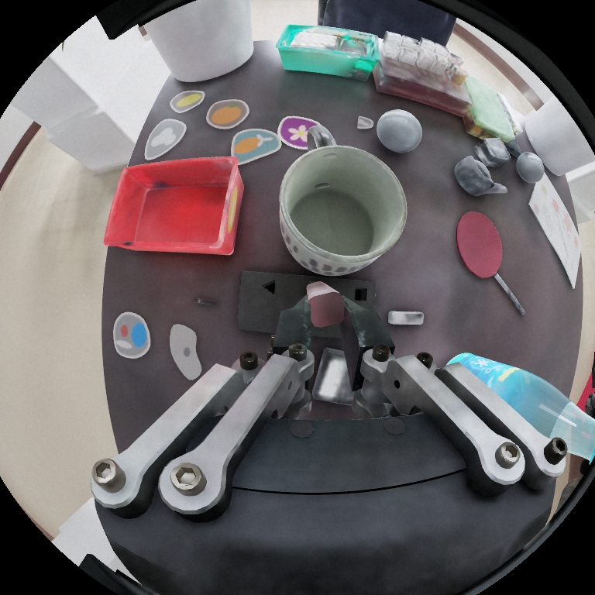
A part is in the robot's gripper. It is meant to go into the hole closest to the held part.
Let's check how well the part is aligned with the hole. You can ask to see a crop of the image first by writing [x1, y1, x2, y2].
[260, 260, 360, 360]
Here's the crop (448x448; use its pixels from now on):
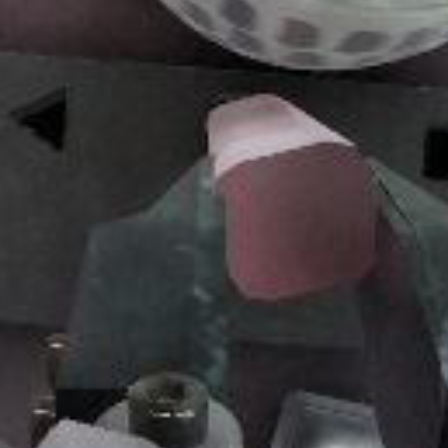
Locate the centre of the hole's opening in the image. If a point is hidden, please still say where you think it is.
(251, 134)
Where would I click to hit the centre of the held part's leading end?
(250, 134)
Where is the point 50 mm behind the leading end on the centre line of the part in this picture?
(264, 159)
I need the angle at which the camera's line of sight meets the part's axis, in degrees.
5.2 degrees
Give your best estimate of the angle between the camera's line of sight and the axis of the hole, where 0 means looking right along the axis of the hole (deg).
5.5 degrees
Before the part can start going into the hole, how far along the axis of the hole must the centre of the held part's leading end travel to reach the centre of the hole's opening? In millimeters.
Can't tell exactly when looking along the axis: roughly 0 to 12 mm. A look from the side would settle it.
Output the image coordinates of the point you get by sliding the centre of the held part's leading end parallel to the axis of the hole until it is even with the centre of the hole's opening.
(250, 134)
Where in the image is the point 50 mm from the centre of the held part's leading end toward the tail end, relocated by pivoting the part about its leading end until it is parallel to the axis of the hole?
(277, 120)
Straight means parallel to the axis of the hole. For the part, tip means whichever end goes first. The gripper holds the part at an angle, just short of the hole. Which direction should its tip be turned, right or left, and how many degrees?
Left, 2.3 degrees
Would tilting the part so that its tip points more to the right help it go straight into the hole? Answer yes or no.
no
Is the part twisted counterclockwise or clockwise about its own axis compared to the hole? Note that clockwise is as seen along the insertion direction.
Counterclockwise
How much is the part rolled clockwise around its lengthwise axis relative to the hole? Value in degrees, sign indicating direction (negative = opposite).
-18.4
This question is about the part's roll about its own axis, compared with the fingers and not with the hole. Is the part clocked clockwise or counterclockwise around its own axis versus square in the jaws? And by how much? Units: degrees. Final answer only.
Counterclockwise, 15.6 degrees
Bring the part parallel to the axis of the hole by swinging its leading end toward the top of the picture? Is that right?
No
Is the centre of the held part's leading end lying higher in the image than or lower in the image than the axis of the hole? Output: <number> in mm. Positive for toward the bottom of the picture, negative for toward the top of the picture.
0
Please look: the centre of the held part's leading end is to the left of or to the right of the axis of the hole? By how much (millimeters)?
0 mm
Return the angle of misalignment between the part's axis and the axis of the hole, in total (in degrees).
7.4 degrees
